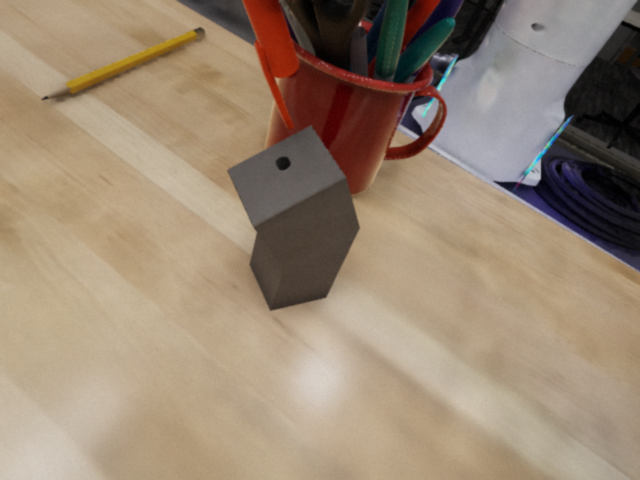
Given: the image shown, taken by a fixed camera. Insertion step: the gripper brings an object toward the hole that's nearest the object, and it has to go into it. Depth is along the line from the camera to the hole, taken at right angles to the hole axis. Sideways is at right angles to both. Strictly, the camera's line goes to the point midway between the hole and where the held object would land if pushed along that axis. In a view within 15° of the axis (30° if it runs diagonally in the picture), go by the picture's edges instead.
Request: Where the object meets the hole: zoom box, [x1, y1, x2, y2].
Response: [230, 50, 370, 190]
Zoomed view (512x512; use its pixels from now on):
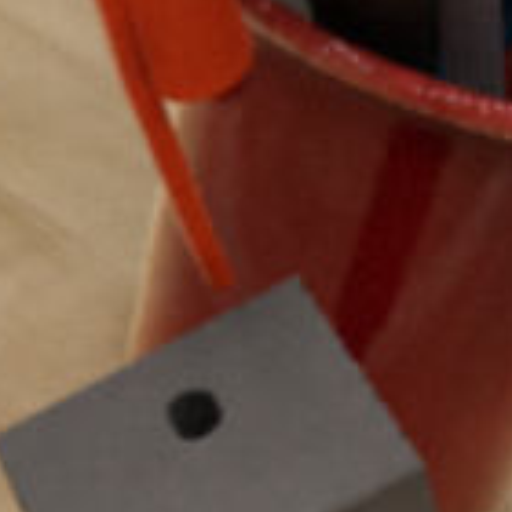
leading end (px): (222, 285)
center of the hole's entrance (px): (194, 413)
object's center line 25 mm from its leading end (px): (136, 71)
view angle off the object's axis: 47.1°
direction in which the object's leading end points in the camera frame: [0.22, 0.47, 0.86]
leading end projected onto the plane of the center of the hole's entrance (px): (240, 330)
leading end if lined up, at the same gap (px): (174, 370)
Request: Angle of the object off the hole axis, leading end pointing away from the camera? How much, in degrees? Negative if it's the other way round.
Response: -1.1
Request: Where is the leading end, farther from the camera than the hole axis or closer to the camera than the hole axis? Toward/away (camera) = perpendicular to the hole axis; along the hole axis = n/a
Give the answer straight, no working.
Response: farther
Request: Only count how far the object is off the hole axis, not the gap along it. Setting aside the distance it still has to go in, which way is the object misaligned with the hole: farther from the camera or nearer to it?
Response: Farther
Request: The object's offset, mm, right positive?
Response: 7.5 mm
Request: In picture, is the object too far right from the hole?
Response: Yes
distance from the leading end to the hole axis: 10.7 mm
